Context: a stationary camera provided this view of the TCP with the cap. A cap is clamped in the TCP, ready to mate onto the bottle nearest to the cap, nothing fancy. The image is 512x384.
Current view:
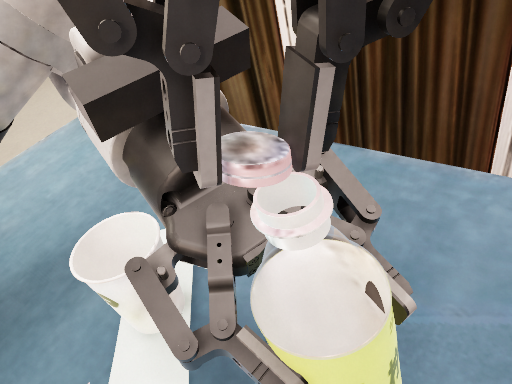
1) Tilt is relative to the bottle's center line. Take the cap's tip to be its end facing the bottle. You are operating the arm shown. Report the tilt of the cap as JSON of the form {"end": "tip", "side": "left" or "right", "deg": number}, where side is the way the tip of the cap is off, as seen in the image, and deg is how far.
{"end": "tip", "side": "left", "deg": 14}
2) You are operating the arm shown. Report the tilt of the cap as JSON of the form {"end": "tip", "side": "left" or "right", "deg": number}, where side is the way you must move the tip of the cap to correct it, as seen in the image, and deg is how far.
{"end": "tip", "side": "right", "deg": 14}
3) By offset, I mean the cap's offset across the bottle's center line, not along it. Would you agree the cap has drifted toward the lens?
No
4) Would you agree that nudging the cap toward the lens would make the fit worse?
No
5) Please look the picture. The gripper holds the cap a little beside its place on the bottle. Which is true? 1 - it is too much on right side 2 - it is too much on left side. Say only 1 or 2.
2
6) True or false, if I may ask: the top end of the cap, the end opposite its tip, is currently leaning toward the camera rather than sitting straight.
False
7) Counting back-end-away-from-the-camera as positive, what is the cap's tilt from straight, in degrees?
8 degrees
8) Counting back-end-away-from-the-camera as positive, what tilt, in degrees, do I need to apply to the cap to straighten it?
-8 degrees
